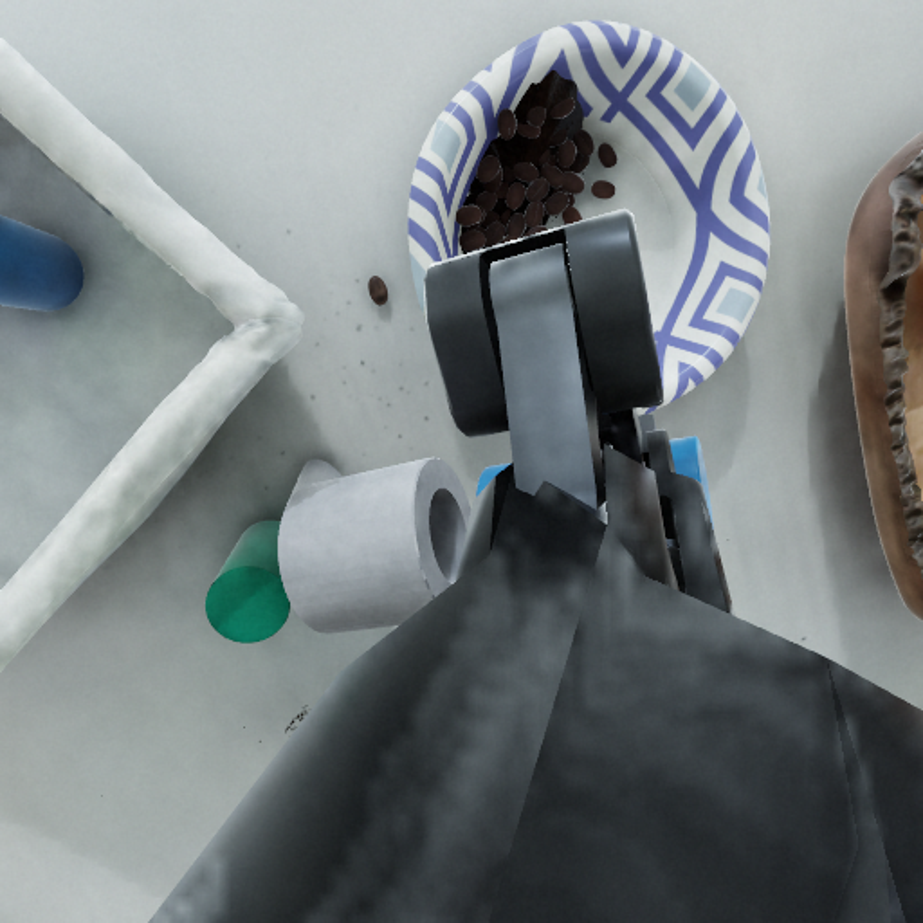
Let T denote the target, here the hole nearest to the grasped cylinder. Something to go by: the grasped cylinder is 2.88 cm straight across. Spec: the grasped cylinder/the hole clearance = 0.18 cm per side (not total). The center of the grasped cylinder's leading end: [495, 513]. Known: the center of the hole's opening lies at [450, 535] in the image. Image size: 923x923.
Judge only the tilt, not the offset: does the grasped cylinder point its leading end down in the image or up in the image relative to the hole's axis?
up
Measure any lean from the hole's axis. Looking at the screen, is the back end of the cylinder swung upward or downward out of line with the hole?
downward
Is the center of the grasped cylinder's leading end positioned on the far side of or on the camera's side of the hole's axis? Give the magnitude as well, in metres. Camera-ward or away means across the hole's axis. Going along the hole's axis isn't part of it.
camera's side, 0.012 m
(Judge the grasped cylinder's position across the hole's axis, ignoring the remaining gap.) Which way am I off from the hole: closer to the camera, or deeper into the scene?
Closer to the camera.
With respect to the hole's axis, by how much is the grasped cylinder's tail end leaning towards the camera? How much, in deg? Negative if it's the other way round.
5
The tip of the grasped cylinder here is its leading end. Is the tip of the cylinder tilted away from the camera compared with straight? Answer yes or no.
yes
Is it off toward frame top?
Yes
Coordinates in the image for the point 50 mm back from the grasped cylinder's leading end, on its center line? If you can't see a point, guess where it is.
[665, 494]
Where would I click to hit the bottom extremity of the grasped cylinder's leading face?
[500, 560]
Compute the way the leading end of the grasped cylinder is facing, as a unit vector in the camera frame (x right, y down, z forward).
[-0.90, 0.14, 0.42]
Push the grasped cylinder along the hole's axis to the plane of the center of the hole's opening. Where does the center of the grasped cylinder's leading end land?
[434, 524]
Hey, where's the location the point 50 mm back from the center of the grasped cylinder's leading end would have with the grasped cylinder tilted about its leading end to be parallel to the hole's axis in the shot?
[664, 482]
